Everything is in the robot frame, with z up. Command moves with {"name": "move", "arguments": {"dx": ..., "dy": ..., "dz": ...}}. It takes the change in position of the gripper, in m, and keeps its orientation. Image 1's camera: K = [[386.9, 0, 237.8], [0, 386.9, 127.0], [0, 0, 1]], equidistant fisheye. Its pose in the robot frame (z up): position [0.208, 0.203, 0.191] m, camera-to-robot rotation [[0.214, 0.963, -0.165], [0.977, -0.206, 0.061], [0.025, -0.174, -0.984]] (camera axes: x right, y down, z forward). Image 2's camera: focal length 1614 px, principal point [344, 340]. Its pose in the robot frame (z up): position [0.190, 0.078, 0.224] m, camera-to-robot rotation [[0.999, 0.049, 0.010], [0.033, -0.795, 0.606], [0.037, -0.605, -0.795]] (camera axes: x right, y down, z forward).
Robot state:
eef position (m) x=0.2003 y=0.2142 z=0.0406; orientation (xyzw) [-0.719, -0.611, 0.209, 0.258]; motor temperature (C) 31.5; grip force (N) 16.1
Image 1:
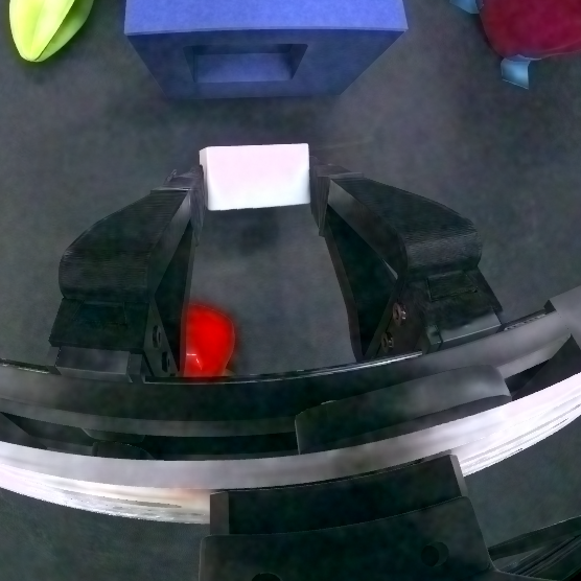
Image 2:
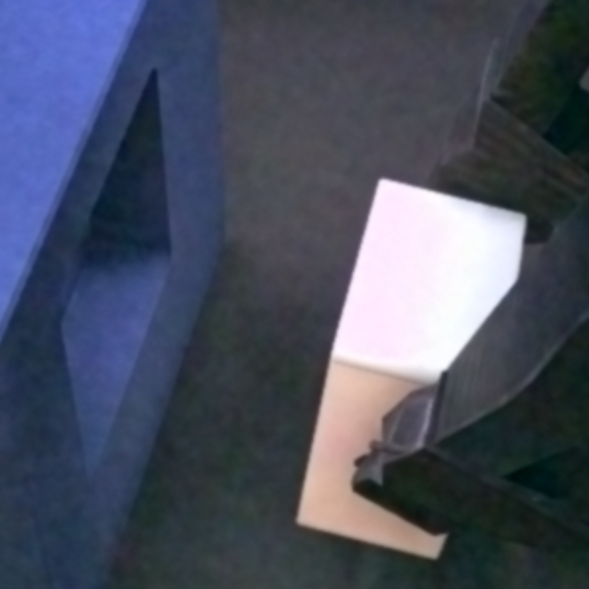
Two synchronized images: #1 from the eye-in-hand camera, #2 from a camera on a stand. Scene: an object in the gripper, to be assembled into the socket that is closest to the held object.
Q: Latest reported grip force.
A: 16.1 N
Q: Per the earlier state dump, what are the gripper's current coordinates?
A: x=0.2003 y=0.2142 z=0.0406
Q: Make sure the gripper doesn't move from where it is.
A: {"name": "move", "arguments": {"dx": 0.0000, "dy": 0.0000, "dz": 0.0000}}
